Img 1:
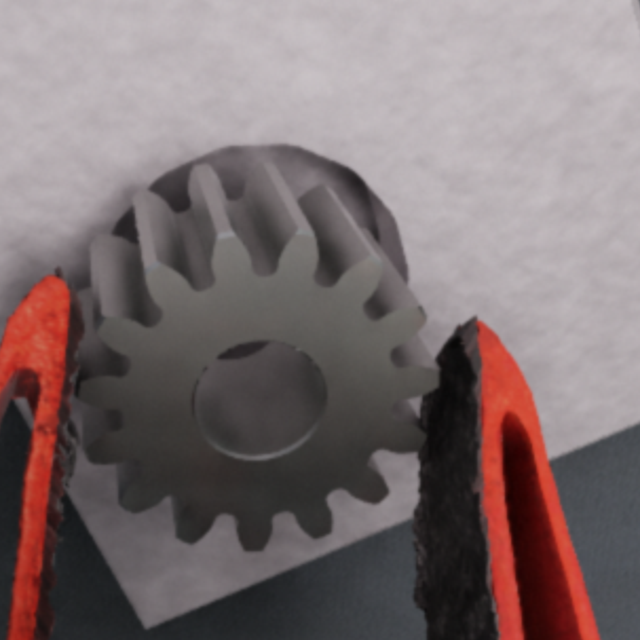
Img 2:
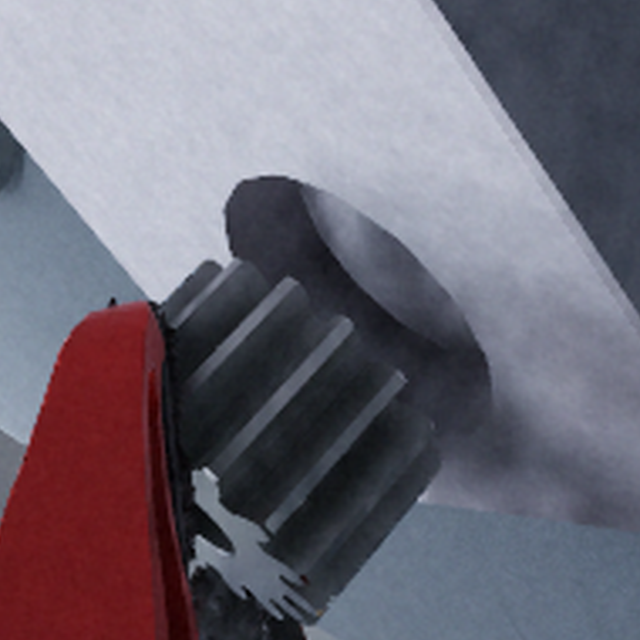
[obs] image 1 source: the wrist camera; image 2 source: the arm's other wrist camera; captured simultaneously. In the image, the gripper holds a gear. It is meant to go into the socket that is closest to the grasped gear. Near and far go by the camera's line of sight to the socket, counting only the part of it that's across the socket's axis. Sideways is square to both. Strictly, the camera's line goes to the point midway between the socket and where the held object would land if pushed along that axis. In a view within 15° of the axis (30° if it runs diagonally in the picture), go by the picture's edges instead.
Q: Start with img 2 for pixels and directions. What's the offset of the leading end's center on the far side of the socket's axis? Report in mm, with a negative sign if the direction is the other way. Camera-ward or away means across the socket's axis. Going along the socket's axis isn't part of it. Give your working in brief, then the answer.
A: Img 2: leading end at (313, 376), socket at (351, 313)
Img 1: leading end at (229, 309), socket at (252, 295)
Let g be the gap along the axis, d the offset away from img 2's camera, and s the offset to the right in img 2
s ≈ 2.1 mm
In img 2 it looks 9.4 mm out along the axis: 0.9 g + 0.43 d = 9.4
In img 1 it looks 0.4 mm out along the axis: 0.44 g - 0.84 d + 0.33 s = 0.4
Solving: g = 8.2 mm, d = 4.7 mm
So: 4.7
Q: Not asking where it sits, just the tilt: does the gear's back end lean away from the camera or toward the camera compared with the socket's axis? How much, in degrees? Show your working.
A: If it were straight, the gear would be seen about 68° from end-on
It's seen about 68° from end-on
Its back end leans 68 - 68 = 0°
So: 0°
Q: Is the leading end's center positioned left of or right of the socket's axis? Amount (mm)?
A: right, 2.1 mm
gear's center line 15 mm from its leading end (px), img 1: (246, 359)
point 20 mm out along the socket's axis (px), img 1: (280, 358)
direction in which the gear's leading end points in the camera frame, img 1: [-0.05, -0.38, 0.92]
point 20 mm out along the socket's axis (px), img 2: (252, 417)
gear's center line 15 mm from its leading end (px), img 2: (241, 456)
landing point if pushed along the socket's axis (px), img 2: (352, 335)
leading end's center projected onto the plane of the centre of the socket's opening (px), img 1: (220, 285)
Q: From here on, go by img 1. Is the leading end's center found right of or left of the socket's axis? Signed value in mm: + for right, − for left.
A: -3.7
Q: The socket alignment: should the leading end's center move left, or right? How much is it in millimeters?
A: right, 3.7 mm
